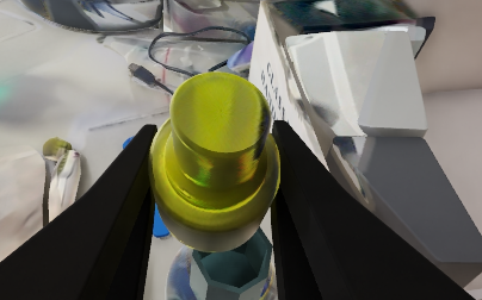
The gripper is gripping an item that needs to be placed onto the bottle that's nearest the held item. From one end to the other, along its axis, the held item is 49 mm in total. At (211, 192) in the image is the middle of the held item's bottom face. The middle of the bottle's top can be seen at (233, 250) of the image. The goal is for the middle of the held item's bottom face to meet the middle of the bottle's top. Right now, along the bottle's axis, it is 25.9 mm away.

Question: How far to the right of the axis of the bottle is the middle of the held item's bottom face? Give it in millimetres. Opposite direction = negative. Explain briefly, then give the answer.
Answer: Leading end at (211, 192), bottle at (233, 250)
Gap along the axis ≈ 25.9 mm
Pushed straight on, it lands at (205, 238)
Its miss has a component of 29.5 px to the left
Scale that way ≈ 3.45 px/mm
Offset = 29.5 / 3.45 = 8.6 mm
So: -8.6
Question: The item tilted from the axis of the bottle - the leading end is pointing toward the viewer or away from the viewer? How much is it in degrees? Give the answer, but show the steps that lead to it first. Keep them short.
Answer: Leading end at (211, 192)
30 mm back along its center line: (216, 151)
If it were straight, that would be at (220, 119)
The difference has a component of 30.1 px toward the viewer
At about 3.97 px/mm, that's 30.1 / 3.97 = 7.6 mm
Its tail end leans asin(7.6 / 30) = 15° that way, so its leading end points away from the viewer
So: 15° away
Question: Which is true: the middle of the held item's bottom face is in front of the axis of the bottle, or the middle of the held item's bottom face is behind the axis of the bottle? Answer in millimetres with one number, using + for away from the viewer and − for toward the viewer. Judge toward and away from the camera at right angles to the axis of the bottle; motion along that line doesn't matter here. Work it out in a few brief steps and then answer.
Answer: Leading end at (211, 192), bottle at (233, 250)
Gap along the axis ≈ 25.9 mm
Pushed straight on, it lands at (205, 238)
Its miss has a component of 6.7 px away from the viewer
Scale that way ≈ 3.35 px/mm
Offset = 6.7 / 3.35 = 2.0 mm
So: 2.0
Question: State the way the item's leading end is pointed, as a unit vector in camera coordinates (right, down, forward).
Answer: [-0.04, 0.52, 0.86]
